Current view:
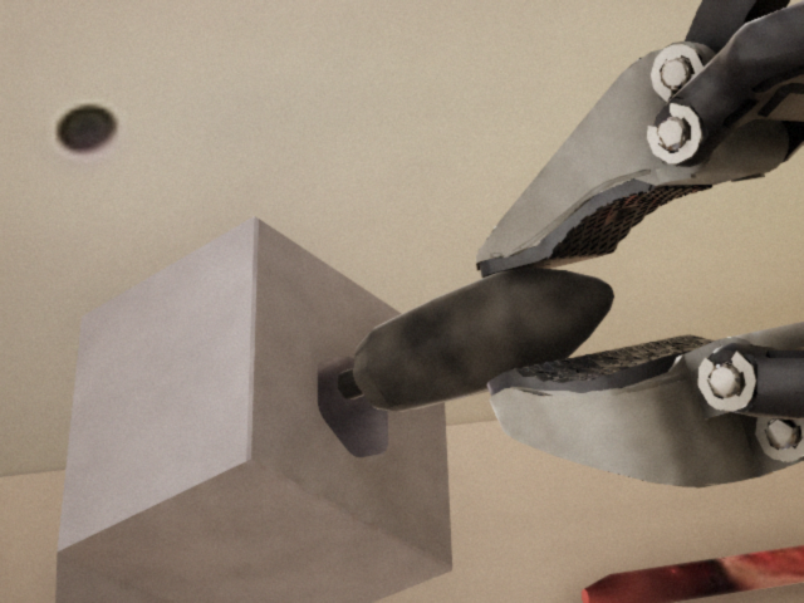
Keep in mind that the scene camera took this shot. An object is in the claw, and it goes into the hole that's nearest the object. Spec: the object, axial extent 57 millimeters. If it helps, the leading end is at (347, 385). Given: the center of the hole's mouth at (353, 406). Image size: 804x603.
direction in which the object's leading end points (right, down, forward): [-0.76, 0.29, 0.58]
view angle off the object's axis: 52°
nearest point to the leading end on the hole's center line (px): (372, 396)
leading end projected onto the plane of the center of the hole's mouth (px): (328, 395)

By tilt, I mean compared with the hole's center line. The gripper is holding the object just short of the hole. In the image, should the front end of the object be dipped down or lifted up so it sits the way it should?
down

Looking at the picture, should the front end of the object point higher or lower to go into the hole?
lower

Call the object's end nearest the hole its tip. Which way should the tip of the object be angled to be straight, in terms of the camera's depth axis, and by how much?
Toward the camera, 5°

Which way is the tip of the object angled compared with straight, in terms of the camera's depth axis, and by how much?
Away from the camera, 5°

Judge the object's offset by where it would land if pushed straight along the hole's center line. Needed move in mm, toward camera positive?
-6 mm

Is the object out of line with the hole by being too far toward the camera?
Yes

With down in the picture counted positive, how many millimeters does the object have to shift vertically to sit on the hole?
4 mm

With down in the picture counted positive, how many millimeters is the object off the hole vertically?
-4 mm
